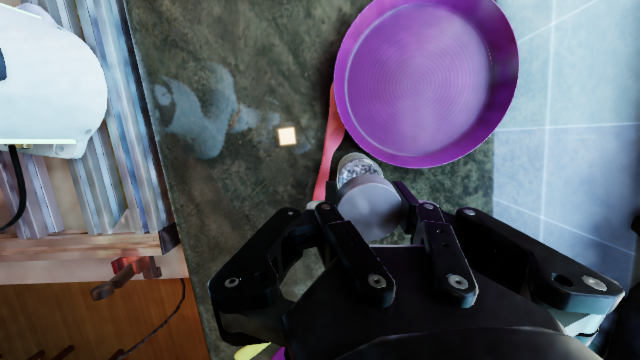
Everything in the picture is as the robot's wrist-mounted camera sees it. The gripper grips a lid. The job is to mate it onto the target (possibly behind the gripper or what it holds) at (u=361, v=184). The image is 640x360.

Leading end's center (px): (365, 202)
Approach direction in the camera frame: [0.09, -0.18, 0.98]
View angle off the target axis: 13 degrees
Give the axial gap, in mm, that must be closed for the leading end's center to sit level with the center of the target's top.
Unclear from nearly end-on: about 24 to 45 mm. A look from the side would settle it.
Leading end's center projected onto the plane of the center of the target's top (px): (360, 190)
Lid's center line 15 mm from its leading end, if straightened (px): (367, 209)
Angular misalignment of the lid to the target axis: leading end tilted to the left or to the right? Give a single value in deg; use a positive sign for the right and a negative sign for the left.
-4
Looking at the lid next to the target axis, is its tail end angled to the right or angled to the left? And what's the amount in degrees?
Right, 4 degrees
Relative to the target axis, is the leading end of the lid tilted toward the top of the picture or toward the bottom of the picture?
Up
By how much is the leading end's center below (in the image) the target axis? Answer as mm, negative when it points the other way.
5
